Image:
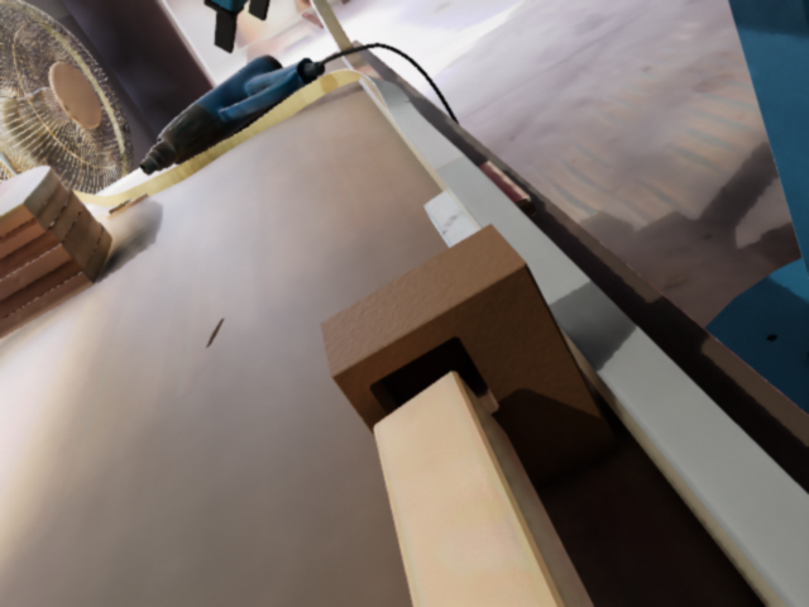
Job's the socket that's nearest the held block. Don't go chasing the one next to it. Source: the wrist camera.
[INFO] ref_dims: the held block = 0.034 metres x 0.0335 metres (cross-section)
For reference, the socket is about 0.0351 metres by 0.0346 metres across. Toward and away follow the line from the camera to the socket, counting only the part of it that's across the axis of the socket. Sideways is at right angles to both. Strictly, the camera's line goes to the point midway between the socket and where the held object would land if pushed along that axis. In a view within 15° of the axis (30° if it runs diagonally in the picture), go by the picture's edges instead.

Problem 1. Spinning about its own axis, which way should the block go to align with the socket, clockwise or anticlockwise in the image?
It should go clockwise.

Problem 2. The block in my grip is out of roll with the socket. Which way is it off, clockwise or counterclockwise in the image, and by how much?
Counterclockwise, by 6.6°.

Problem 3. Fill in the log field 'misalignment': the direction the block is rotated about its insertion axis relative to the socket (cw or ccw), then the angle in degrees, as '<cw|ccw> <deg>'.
ccw 6.6

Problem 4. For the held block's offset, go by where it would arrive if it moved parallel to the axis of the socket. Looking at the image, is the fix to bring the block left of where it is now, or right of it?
The fix is to bring it right.

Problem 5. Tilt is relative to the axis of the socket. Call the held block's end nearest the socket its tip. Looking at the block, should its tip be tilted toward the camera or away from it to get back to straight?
toward

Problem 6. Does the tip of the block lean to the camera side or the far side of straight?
It leans to the far side, by 1.7°.

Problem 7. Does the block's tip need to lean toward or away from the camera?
It needs to lean toward the camera.

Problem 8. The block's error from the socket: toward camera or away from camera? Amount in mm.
Away from camera, 6.4 mm.

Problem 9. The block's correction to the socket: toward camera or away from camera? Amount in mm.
Toward camera, 6.4 mm.

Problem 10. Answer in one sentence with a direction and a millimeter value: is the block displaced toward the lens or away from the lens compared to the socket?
It is displaced 6.4 mm away from the lens.
